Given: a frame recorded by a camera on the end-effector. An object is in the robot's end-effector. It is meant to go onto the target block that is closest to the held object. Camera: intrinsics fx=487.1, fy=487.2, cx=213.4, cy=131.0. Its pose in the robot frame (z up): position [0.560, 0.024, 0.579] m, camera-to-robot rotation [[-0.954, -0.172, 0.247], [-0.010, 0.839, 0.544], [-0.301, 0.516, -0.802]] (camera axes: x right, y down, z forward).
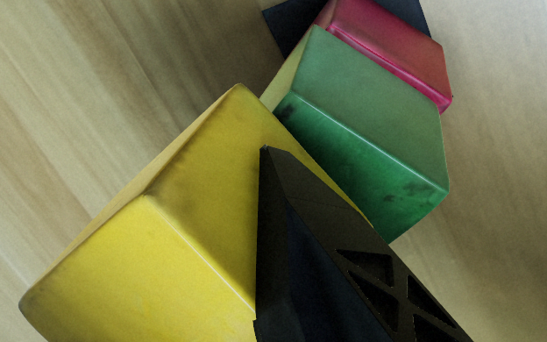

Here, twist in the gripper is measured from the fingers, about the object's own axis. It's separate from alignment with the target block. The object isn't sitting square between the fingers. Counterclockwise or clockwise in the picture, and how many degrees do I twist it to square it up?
Counterclockwise, 2°
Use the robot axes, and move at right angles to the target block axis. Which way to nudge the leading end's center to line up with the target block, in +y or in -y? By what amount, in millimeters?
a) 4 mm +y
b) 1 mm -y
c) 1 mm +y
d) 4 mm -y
a
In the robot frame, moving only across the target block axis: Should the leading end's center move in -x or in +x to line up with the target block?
-x
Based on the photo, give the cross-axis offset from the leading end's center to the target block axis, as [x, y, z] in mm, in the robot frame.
[-14.1, 4.2, 0.0]
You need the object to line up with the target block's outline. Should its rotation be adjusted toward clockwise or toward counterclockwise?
It should be adjusted toward counterclockwise.
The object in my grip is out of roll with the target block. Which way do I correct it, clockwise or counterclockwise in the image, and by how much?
Counterclockwise, by 13°.
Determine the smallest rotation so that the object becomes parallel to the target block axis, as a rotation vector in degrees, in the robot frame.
[-6, -3, 0]
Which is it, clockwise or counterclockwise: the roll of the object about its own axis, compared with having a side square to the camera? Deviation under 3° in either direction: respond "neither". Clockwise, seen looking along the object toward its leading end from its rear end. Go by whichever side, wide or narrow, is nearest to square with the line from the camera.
clockwise
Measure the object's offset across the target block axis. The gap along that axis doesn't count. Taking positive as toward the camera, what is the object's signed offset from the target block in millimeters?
+2 mm
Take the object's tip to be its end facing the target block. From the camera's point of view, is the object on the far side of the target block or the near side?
The near side
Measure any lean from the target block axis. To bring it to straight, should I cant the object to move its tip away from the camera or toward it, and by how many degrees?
Tip toward the camera, 5°
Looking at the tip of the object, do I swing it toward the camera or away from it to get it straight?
Toward
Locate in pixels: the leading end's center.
(244, 201)
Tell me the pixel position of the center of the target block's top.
(315, 200)
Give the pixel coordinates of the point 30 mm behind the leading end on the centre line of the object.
(188, 304)
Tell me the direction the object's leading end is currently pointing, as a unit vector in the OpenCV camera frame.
[0.35, -0.42, 0.84]
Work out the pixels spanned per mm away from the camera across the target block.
3.5
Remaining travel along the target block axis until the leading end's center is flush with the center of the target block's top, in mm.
10 mm
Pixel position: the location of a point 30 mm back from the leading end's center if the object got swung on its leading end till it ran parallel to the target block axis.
(197, 319)
